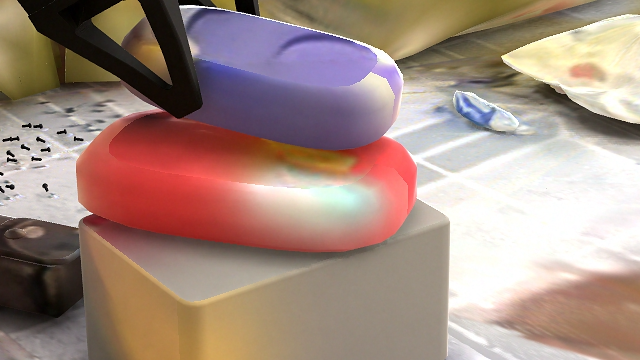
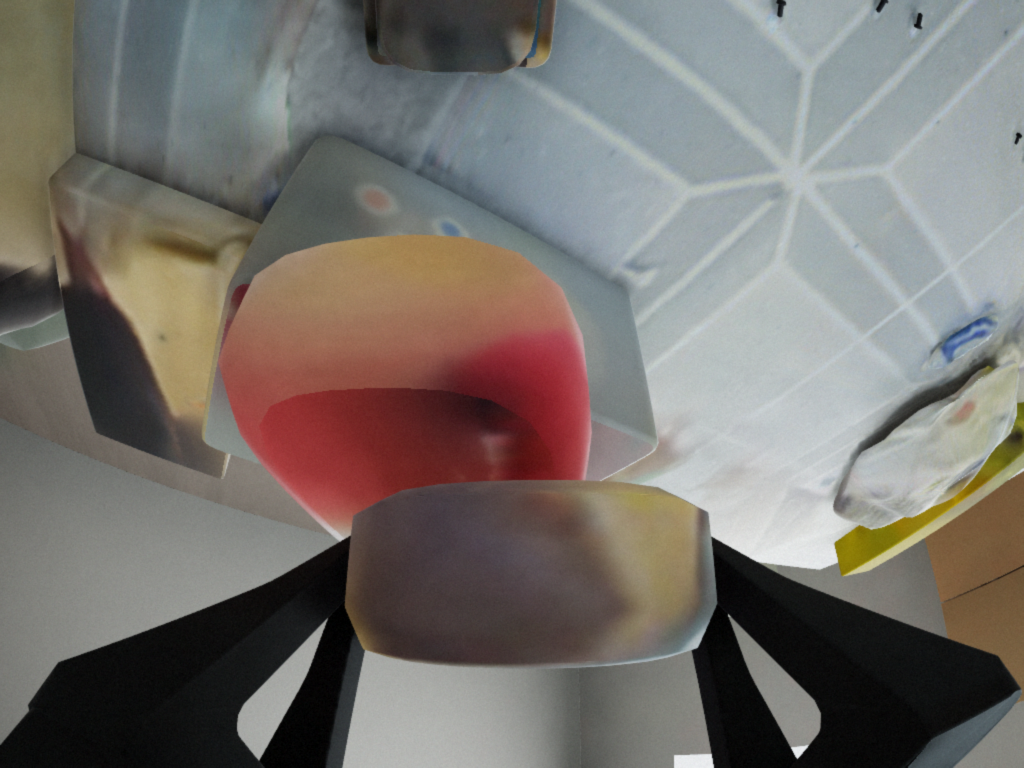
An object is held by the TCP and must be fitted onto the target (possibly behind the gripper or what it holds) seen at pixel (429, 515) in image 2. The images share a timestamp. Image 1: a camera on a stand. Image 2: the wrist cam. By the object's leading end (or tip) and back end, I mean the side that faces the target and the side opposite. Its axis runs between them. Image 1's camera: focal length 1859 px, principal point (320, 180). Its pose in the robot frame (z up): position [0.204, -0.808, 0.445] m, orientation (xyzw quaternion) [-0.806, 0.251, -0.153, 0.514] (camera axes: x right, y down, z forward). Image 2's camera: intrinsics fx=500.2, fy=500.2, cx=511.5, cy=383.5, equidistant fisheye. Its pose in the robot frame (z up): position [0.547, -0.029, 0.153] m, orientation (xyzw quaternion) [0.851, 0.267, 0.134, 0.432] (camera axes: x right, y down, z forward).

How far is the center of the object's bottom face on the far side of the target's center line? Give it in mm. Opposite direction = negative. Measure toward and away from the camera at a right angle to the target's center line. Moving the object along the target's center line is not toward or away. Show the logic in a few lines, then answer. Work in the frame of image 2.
Image 2: leading end at (527, 547), target at (429, 515)
Image 1: leading end at (256, 102), target at (243, 147)
Let g be the gap along the axis, d the offset away from image 2's camera, and s the offset to the right in image 2
s ≈ 27.0 mm
In image 2 it looks 6.7 mm out along the axis: 0.94 g + 0.35 d - 0.04 s = 6.7
In image 1 it looks 6.6 mm across the axis (right is positive): 0.88 d + 0.47 s = 6.6
Solving: g = 10.9 mm, d = -6.9 mm
=> -6.9
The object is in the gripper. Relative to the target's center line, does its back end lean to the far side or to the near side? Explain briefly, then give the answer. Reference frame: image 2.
If it were straight, the object would be seen about 73° from end-on
It's seen about 80° from end-on
Its back end leans 80 - 73 = 7° to the far side, so its leading end points to the near side
=> far side
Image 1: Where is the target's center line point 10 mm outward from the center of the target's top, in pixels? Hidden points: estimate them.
(242, 127)
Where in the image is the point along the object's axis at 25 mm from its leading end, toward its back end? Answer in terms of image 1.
(261, 52)
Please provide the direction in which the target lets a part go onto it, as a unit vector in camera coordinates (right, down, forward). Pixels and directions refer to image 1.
[0.01, 0.91, 0.42]
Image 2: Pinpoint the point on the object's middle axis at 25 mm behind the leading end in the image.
(527, 642)
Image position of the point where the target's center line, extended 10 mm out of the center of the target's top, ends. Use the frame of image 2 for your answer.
(426, 548)
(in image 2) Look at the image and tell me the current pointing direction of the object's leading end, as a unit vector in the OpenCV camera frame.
[0.01, -0.87, 0.48]
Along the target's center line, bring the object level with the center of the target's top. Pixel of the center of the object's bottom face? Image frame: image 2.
(527, 510)
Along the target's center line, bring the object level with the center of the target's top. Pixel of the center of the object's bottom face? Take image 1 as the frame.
(256, 123)
